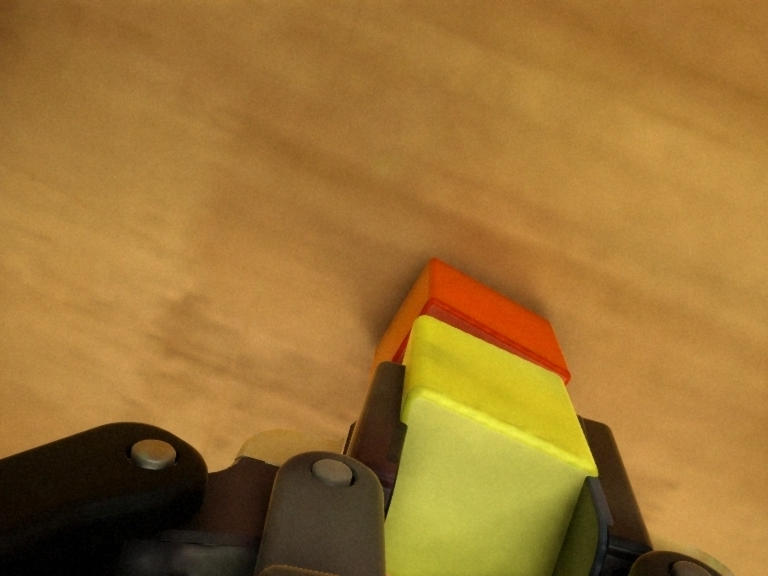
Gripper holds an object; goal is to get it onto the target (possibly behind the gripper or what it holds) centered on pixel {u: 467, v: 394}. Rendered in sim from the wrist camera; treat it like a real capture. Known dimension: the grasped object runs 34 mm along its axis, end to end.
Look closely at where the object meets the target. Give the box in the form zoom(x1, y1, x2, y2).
zoom(270, 146, 700, 576)
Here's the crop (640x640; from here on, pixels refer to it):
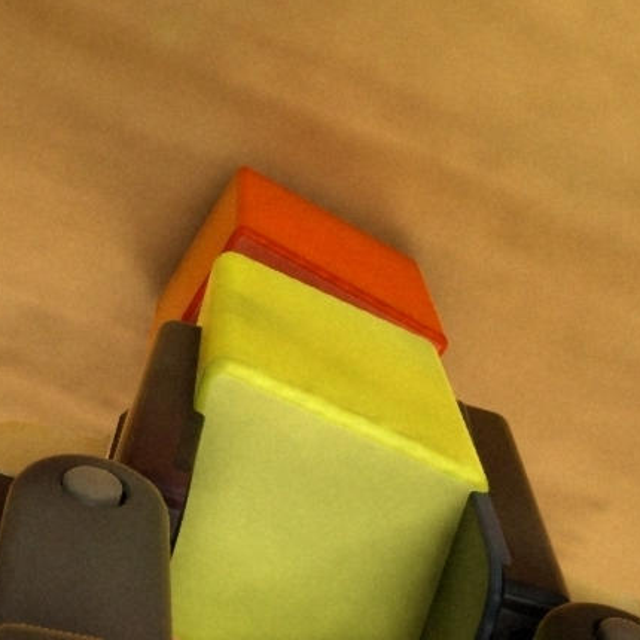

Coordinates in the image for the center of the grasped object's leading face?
(295, 403)

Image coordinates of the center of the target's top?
(293, 369)

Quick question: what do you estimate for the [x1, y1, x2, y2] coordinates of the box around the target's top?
[135, 223, 455, 506]

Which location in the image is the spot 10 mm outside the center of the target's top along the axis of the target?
(296, 402)

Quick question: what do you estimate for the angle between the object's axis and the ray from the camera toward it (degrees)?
24°

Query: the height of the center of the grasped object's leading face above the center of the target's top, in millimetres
18 mm

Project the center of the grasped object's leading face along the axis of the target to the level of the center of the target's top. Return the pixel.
(290, 344)

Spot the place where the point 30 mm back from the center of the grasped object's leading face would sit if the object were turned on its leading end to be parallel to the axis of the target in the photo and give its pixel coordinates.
(307, 540)

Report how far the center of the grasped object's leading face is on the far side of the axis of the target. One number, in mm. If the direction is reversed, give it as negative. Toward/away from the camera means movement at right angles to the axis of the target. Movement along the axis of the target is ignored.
-4

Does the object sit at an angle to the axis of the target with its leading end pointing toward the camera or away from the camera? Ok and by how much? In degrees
Away, 1°

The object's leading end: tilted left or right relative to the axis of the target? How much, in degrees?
0°

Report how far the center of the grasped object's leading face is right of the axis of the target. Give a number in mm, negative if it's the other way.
0
